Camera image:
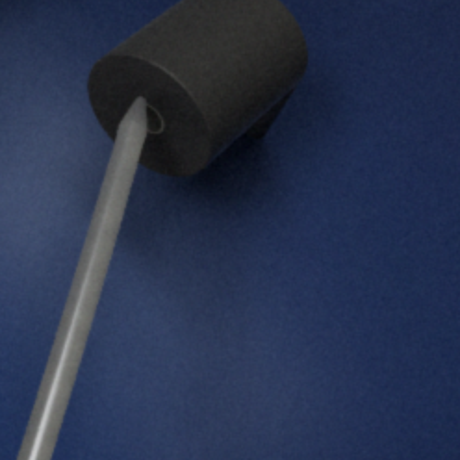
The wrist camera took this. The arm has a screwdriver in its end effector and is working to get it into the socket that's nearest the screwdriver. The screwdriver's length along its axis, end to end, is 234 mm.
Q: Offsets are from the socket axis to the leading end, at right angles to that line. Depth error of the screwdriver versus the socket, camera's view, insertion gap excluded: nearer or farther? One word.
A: nearer

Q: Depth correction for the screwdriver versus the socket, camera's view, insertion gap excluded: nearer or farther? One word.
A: farther

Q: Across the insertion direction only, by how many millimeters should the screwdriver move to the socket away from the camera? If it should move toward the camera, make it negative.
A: +6.6 mm

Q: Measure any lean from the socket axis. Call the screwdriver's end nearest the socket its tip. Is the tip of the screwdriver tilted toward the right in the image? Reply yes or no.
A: no

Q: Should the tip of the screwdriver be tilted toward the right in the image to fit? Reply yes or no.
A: yes

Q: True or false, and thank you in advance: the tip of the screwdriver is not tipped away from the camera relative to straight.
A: False

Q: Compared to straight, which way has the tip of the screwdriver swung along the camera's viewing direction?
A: Away from the camera
